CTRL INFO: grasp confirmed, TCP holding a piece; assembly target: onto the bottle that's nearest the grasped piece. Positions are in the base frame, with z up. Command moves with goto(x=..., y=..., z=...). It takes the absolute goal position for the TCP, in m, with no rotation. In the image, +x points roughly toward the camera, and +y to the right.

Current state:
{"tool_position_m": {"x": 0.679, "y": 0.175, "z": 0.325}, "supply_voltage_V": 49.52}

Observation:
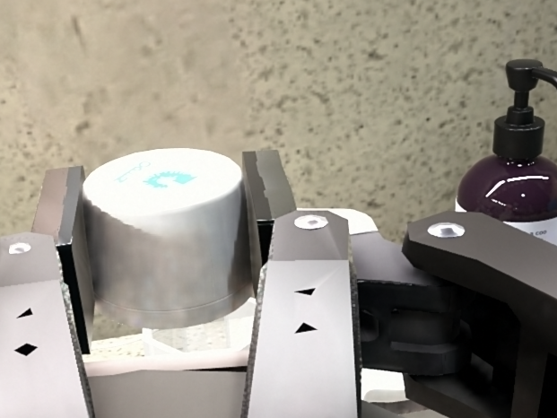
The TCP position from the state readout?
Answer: {"x": 0.679, "y": 0.175, "z": 0.325}

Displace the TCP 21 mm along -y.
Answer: goto(x=0.679, y=0.154, z=0.325)

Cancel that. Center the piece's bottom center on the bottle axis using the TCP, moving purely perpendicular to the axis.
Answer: goto(x=0.676, y=0.180, z=0.325)
